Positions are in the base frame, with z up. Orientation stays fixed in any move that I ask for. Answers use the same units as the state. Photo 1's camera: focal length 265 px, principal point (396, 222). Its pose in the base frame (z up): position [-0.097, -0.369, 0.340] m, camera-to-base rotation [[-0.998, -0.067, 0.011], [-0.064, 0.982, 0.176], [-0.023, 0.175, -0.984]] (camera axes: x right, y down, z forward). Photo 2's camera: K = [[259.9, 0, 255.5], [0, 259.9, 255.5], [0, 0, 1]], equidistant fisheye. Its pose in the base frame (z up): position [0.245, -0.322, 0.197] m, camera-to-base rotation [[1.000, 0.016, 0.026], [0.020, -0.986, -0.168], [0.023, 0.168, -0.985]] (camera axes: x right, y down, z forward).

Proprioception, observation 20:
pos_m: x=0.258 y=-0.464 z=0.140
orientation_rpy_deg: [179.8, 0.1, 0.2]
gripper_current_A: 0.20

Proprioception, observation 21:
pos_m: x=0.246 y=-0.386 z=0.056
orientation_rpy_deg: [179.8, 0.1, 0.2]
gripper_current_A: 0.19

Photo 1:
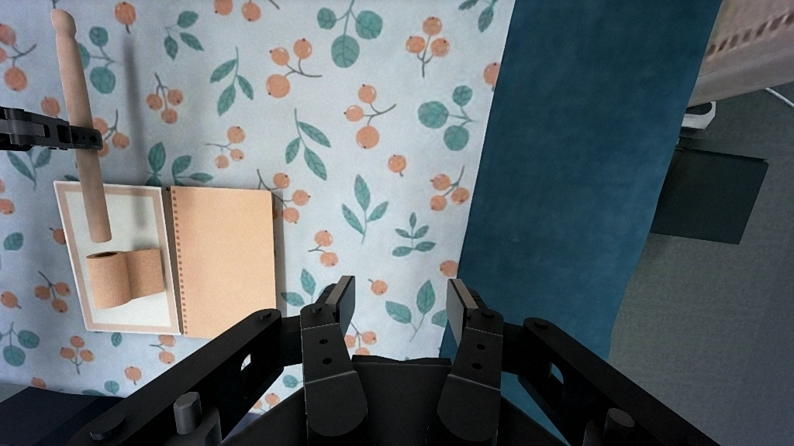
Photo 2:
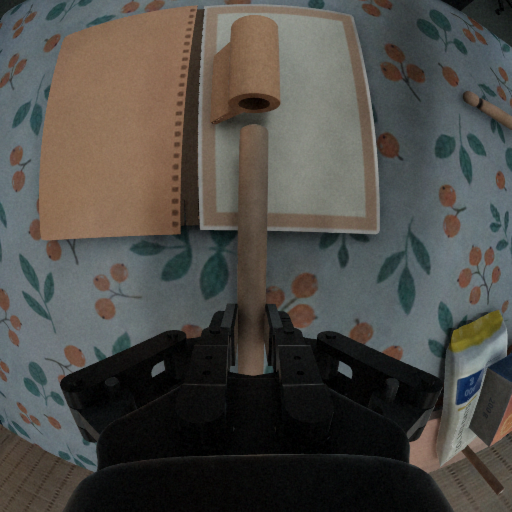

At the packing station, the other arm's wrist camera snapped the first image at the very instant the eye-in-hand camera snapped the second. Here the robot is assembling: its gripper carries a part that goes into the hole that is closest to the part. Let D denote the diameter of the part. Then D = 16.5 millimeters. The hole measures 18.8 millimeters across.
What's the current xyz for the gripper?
x=0.246 y=-0.386 z=0.056
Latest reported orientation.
[179.8, 0.1, 0.2]
